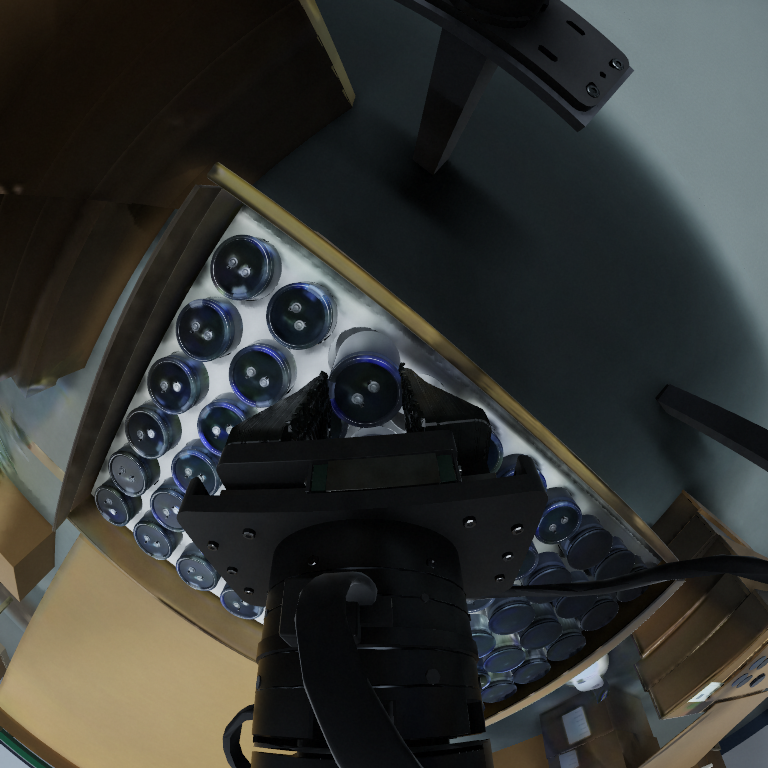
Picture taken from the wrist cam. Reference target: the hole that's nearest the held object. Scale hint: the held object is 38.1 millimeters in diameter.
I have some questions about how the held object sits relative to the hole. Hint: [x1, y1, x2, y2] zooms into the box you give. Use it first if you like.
[300, 270, 460, 430]
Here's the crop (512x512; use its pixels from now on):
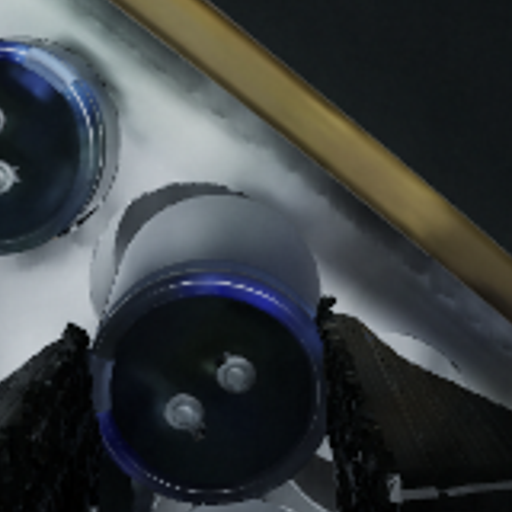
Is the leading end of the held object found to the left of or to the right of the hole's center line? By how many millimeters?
Right, 5.1 mm
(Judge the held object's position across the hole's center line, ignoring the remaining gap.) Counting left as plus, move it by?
5.1 mm
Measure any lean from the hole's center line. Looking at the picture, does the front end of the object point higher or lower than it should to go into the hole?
higher
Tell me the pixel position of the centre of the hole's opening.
(192, 285)
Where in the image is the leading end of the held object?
(218, 292)
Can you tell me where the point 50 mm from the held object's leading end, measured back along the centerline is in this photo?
(209, 396)
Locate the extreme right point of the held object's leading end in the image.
(320, 291)
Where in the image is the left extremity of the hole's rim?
(89, 285)
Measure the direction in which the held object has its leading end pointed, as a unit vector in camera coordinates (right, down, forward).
[-0.01, -0.37, 0.93]
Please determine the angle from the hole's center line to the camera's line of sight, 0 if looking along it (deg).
12°
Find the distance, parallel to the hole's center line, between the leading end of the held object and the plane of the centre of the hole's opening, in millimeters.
Hard to tell from nearly end-on: probably 0 to 11 mm. A look from the side would help.
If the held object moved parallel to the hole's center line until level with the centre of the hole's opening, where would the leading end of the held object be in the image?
(219, 287)
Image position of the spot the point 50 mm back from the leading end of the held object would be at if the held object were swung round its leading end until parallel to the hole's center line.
(203, 358)
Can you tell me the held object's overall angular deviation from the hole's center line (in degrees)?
7°
